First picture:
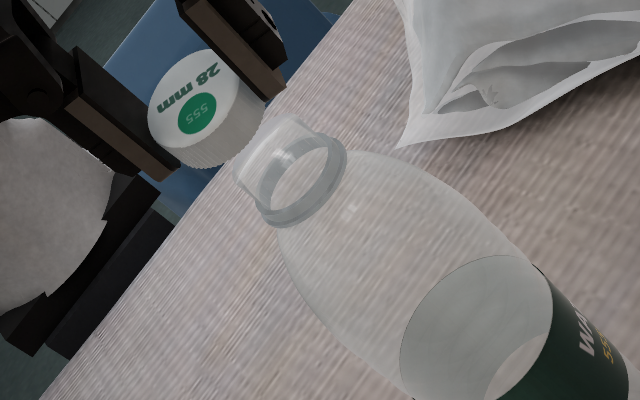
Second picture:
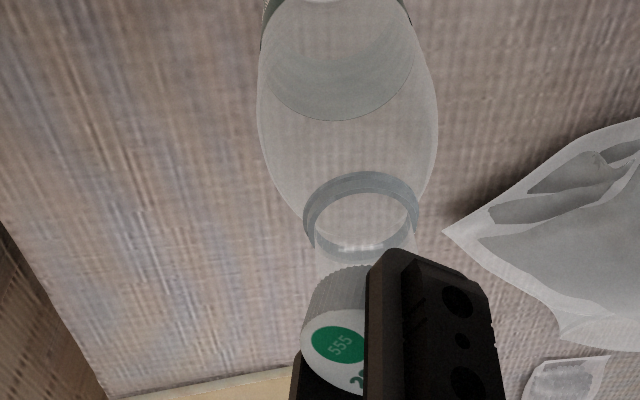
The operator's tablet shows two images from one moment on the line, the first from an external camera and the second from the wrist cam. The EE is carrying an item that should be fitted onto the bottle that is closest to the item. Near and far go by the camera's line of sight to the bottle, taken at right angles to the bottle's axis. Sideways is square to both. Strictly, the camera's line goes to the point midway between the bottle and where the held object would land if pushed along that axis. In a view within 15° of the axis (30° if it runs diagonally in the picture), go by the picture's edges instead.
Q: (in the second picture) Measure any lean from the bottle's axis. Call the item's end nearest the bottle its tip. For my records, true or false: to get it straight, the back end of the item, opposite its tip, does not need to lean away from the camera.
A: False

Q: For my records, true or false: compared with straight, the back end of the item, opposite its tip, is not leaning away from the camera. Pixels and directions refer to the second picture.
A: True

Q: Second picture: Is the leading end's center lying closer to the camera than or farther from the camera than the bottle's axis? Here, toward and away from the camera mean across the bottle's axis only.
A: closer

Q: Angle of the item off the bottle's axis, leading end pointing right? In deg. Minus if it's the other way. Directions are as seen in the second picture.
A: 16

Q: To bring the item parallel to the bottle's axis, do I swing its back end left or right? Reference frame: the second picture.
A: right

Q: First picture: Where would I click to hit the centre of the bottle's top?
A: (266, 149)

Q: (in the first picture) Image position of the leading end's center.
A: (219, 119)

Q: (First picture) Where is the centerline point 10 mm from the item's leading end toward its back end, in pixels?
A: (197, 100)

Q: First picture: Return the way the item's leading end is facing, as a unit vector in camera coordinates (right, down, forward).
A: [0.50, 0.42, 0.75]

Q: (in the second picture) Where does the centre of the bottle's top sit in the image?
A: (367, 261)

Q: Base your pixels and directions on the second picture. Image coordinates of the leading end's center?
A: (378, 312)

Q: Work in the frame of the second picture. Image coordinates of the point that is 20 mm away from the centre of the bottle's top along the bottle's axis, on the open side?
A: (378, 329)

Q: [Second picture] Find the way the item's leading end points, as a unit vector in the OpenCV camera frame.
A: [0.22, -0.62, 0.75]

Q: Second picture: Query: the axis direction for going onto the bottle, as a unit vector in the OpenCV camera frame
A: [-0.07, -0.68, 0.73]

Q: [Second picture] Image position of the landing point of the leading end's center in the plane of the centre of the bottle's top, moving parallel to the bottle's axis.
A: (368, 255)

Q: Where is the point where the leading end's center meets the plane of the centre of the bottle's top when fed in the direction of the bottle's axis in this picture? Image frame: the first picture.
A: (260, 156)

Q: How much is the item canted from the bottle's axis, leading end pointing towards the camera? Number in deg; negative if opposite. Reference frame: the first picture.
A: -17

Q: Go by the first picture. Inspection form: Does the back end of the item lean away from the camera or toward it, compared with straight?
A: The back end leans 17° toward the camera.
